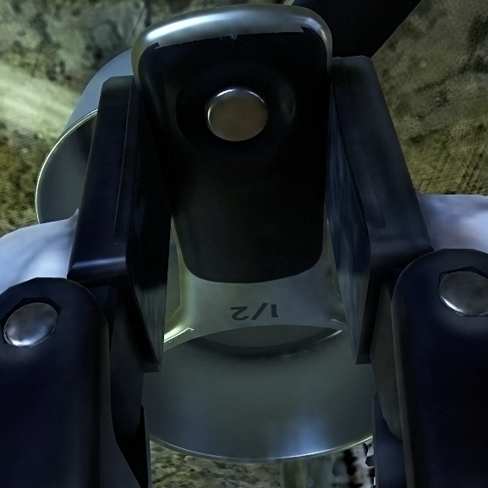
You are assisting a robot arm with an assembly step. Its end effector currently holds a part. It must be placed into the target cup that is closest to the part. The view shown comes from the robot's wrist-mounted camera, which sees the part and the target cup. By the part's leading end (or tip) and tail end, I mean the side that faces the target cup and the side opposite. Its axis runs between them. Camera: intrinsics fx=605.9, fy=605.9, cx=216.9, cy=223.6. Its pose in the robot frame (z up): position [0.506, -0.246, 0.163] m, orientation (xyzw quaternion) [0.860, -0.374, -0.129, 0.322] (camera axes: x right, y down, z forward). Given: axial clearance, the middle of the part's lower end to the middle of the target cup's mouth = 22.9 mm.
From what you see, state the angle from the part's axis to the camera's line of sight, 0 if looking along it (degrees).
54°
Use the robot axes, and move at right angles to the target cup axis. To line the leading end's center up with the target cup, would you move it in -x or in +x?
-x
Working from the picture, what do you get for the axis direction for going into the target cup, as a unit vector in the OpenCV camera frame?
[-0.02, -0.65, 0.76]
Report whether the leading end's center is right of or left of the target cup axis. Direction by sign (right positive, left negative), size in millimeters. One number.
22.4
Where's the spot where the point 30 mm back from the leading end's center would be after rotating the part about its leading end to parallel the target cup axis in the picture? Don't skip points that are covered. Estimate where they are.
(268, 381)
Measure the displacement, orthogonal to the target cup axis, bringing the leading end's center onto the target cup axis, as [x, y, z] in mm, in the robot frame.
[-10.1, 21.5, 0.0]
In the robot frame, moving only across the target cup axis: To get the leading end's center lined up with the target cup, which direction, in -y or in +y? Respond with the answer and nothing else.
+y
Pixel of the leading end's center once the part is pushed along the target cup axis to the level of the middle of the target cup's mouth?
(254, 237)
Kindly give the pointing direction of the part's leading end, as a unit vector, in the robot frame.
[0.08, 0.08, -0.99]
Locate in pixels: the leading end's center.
(259, 291)
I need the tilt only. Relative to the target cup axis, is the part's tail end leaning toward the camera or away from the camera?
Away
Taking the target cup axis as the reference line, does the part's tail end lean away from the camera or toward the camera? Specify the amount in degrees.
Away, 6°
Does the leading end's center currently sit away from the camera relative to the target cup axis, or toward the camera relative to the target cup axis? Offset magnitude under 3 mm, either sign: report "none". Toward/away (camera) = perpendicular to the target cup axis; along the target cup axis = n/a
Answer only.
Away
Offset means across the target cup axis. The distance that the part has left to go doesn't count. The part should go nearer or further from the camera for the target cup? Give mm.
Nearer, 8.0 mm.
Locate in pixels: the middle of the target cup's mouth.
(180, 220)
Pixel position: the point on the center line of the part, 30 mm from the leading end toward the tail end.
(267, 389)
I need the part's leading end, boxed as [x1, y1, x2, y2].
[143, 210, 377, 353]
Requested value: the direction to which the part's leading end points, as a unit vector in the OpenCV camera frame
[-0.02, -0.73, 0.68]
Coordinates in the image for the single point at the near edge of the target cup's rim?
(170, 95)
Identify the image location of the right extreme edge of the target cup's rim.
(319, 215)
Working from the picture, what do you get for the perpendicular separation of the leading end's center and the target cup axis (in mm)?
23.8 mm
